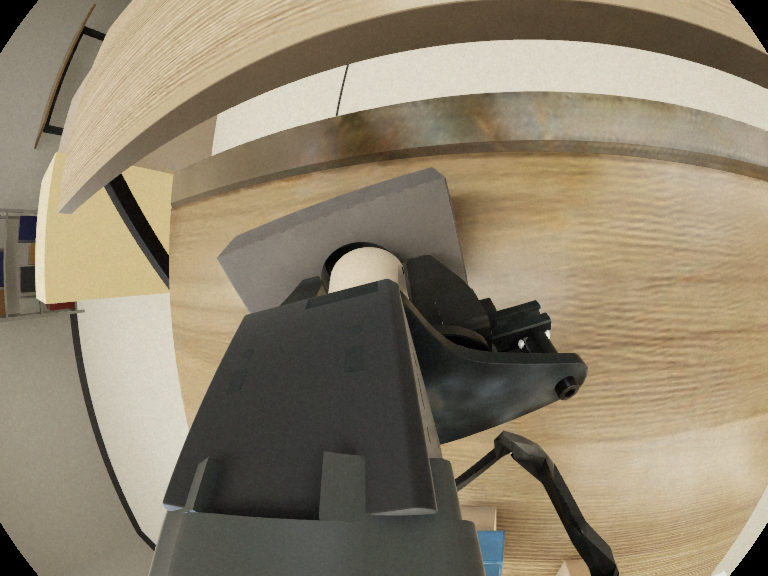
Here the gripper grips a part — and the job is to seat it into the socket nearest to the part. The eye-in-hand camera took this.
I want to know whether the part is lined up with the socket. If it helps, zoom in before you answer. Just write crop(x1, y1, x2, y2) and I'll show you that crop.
crop(250, 170, 440, 360)
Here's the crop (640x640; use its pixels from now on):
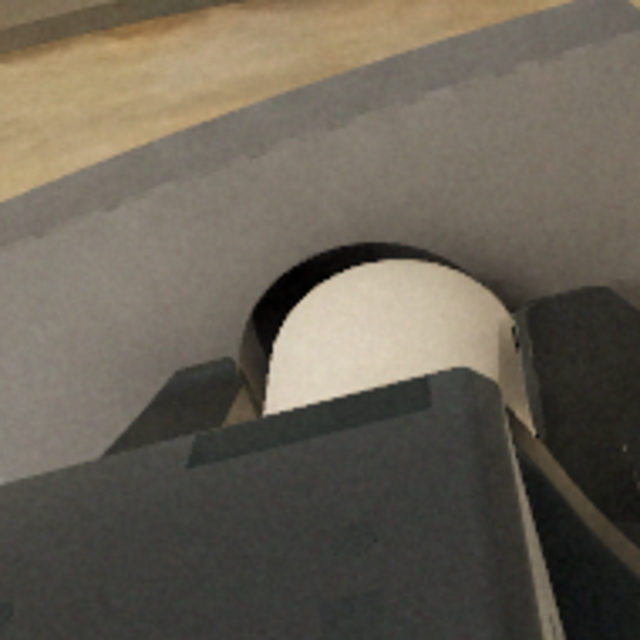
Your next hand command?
Move the part 3 mm to the left. Then slide it straight in.
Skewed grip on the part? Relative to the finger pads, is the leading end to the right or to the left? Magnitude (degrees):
Can't tell exactly from this view: somewhere between 52° left and 23° right. I'd look again from closer, or from another side.
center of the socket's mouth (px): (374, 365)
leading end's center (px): (397, 371)
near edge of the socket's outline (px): (370, 239)
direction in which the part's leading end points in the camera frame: [-0.07, -0.53, 0.84]
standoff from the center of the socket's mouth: 2 mm
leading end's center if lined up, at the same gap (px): (374, 373)
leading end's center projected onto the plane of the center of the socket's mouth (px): (397, 363)
